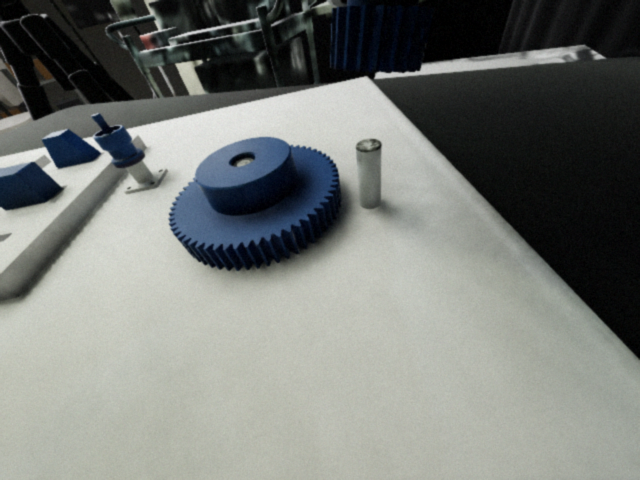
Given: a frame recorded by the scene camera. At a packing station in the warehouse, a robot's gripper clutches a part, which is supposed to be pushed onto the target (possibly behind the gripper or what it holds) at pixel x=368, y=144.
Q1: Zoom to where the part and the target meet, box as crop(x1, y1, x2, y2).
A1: crop(280, 0, 540, 260)
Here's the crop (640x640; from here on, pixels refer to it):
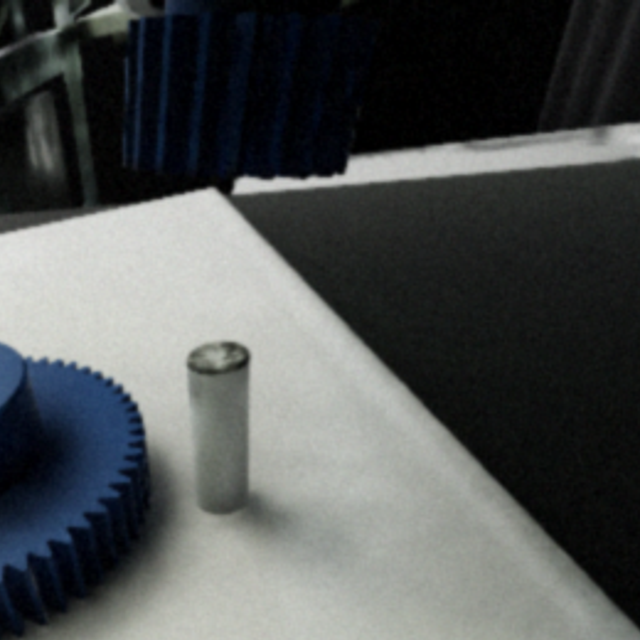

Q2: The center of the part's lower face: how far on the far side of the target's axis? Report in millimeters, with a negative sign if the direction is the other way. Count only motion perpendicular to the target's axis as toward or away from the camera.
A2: 1

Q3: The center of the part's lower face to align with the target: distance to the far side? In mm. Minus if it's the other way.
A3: -1

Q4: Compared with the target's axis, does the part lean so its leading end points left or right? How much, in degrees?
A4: Left, 9°

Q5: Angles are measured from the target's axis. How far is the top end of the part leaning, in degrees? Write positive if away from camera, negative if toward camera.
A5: +8°

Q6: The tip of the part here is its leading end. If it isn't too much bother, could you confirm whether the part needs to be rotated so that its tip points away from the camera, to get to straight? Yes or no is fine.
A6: Yes
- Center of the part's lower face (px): [232, 166]
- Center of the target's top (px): [217, 355]
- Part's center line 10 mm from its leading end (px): [249, 30]
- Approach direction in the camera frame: [0.16, 0.68, 0.71]
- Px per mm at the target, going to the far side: 3.9
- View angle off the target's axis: 64°
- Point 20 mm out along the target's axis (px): [212, 159]
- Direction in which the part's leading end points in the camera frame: [-0.01, 0.77, 0.64]
